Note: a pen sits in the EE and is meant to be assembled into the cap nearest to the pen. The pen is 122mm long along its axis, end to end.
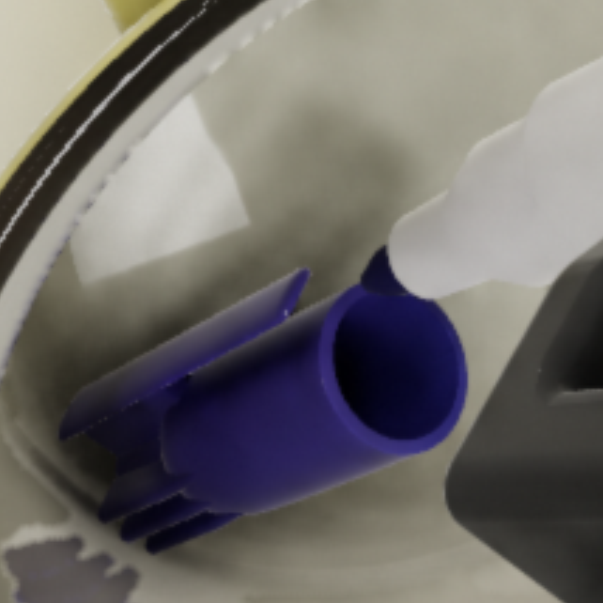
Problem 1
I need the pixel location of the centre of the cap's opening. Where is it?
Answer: [397, 364]
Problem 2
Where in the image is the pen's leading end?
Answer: [366, 283]
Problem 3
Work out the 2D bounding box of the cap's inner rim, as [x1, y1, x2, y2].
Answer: [333, 290, 458, 440]
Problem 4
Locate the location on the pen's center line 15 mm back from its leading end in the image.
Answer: [484, 227]
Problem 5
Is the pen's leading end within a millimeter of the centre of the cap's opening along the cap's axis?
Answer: no
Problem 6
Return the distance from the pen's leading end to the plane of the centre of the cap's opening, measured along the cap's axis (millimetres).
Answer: 7
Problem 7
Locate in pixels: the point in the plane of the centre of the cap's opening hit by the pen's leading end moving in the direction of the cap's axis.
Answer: [318, 307]
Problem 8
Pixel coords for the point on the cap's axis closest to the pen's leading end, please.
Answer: [446, 342]
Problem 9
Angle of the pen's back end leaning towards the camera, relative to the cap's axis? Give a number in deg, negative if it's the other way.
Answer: -1
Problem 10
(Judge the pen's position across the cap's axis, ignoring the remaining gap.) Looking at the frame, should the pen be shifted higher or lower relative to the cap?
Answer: Lower
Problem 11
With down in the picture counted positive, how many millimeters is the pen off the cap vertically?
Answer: -7 mm
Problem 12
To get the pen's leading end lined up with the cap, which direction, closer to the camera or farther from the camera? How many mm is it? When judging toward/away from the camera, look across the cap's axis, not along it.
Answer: 5 mm farther
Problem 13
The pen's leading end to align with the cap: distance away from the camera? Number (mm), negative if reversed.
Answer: 5
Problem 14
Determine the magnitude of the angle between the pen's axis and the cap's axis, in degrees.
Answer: 1
